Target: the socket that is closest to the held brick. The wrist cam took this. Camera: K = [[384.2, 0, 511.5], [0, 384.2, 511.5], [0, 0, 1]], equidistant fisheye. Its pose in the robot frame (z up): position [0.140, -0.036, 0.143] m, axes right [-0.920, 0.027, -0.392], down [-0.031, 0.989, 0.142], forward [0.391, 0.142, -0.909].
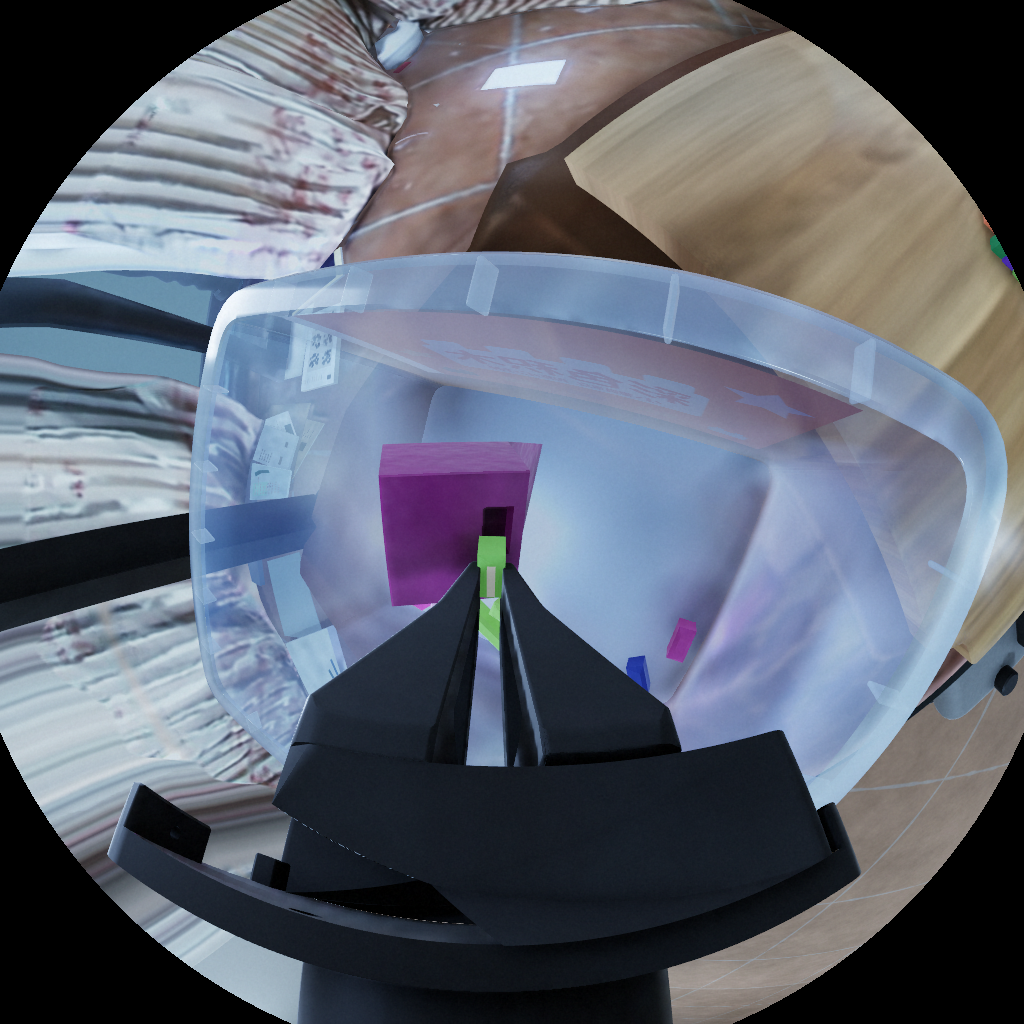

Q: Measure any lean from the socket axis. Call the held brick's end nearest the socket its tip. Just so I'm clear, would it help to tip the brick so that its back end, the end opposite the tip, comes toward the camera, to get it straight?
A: No
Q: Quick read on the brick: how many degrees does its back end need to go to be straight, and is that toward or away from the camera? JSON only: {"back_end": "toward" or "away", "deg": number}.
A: {"back_end": "away", "deg": 4}
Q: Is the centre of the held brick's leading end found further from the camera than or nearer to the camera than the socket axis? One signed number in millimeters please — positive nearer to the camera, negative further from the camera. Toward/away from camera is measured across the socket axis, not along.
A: -5.7
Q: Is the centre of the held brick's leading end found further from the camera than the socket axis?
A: Yes
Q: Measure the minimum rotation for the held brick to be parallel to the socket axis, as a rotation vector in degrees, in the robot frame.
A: [-3, -13, 5]
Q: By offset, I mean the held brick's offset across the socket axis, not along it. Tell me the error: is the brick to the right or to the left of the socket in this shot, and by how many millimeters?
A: To the left, 4.5 millimeters
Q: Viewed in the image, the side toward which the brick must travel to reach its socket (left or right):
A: Right
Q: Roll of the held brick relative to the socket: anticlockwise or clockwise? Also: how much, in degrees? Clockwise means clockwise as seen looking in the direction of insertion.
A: Anticlockwise, 3 degrees
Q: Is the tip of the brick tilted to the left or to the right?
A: The tip is tilted to the right.
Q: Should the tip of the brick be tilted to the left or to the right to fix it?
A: The tip should be tilted to the left.
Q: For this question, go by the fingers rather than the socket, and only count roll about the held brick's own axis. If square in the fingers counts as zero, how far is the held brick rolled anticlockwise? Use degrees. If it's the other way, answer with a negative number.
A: +1
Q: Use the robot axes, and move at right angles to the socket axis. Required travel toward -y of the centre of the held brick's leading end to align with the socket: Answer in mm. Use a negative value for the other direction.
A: +6.4
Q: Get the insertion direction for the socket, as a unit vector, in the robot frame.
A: [0.58, -0.37, -0.73]
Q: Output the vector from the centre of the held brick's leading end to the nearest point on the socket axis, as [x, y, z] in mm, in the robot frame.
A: [-3.3, -6.4, 0.6]
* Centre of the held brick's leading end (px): (491,557)
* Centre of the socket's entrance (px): (497,531)
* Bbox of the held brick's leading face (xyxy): [479, 535, 505, 577]
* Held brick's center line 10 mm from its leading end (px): (491,578)
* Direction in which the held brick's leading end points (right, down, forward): [-0.02, -0.50, 0.87]
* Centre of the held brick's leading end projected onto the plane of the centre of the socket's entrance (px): (489,550)
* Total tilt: 14 degrees
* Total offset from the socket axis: 7.2 mm
